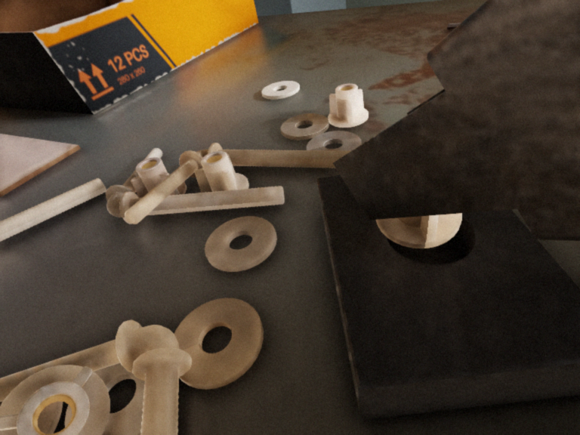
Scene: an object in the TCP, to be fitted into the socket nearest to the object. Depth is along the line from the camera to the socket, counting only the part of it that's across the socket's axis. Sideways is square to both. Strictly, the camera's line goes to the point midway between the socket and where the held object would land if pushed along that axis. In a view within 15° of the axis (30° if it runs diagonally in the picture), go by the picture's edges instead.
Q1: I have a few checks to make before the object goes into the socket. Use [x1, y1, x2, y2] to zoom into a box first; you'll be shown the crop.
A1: [320, 150, 500, 330]
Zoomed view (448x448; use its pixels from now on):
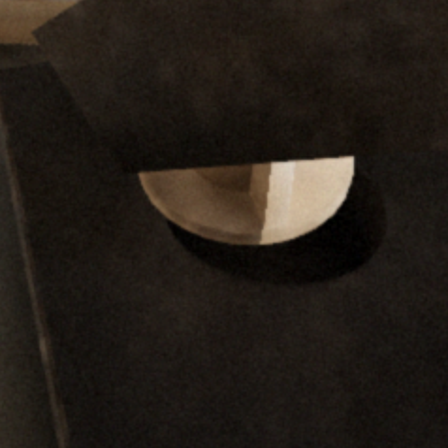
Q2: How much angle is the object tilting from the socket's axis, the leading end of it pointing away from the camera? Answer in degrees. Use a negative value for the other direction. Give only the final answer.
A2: 9.3
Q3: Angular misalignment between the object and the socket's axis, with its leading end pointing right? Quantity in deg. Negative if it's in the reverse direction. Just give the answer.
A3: -0.8
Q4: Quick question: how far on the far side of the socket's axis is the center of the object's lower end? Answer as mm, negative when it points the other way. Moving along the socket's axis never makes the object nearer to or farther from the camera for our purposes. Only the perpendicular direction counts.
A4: 2.3
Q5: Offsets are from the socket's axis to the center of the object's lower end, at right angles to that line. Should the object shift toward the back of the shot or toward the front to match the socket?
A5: Toward the front
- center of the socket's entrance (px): (270, 205)
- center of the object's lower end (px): (240, 163)
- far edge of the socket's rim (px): (277, 139)
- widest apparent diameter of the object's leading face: 213 px
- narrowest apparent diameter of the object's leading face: 154 px
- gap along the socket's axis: 4.1 mm
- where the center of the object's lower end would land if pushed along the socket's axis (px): (237, 188)
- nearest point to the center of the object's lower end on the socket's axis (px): (274, 180)
